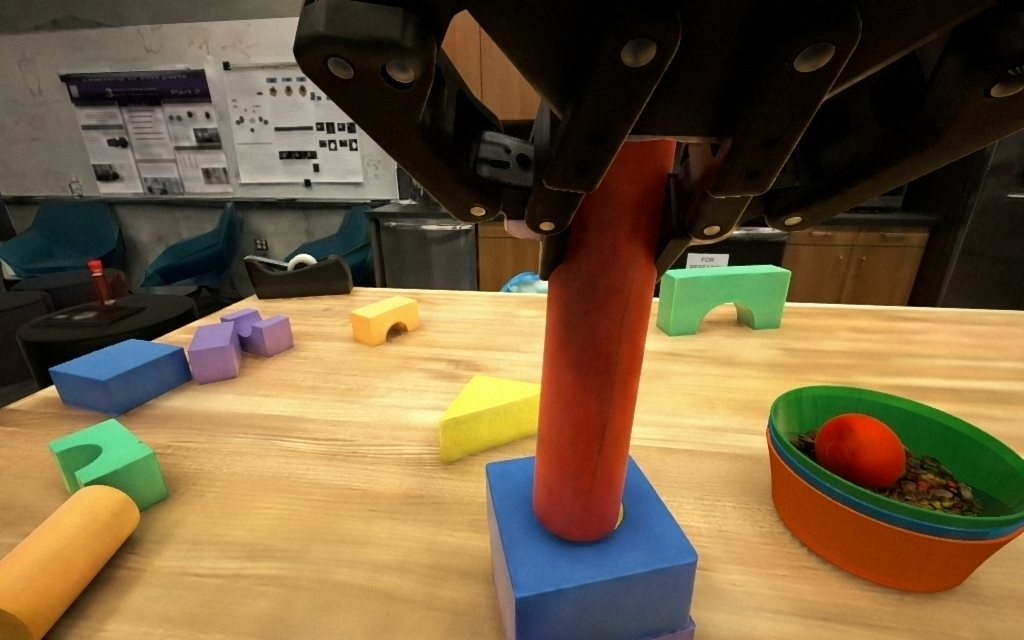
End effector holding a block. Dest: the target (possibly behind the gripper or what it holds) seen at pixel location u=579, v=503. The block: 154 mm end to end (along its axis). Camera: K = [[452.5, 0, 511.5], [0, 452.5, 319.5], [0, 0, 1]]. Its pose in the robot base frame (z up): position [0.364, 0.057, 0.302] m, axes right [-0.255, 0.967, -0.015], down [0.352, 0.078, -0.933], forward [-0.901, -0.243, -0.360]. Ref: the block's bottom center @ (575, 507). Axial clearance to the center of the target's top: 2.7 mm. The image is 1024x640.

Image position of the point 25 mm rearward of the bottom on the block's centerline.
(580, 461)
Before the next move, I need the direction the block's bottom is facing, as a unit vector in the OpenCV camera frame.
[-0.04, 0.92, 0.39]
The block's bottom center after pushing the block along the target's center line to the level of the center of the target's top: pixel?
(574, 512)
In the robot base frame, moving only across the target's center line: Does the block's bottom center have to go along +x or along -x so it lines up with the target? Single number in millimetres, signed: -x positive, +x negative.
5.9
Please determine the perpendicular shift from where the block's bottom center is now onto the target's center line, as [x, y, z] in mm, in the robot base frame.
[-5.9, 1.5, 0.0]
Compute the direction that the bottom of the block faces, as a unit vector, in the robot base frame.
[-0.02, -0.06, -1.00]
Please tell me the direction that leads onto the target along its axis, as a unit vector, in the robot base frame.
[0.00, 0.00, -1.00]
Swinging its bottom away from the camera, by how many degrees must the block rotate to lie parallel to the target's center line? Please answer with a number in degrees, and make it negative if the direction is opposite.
-1
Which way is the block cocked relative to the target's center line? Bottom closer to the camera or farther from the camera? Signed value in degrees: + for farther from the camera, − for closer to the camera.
1
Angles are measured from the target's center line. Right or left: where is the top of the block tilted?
right
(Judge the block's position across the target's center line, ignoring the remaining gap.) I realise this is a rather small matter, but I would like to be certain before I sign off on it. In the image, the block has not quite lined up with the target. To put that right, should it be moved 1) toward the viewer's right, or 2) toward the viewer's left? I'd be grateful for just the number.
1
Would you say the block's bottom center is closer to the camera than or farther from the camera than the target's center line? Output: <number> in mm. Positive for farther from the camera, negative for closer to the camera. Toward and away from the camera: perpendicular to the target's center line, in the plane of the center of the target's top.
-5.8
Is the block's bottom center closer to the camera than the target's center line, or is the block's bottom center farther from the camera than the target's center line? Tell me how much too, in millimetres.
5.8 mm closer
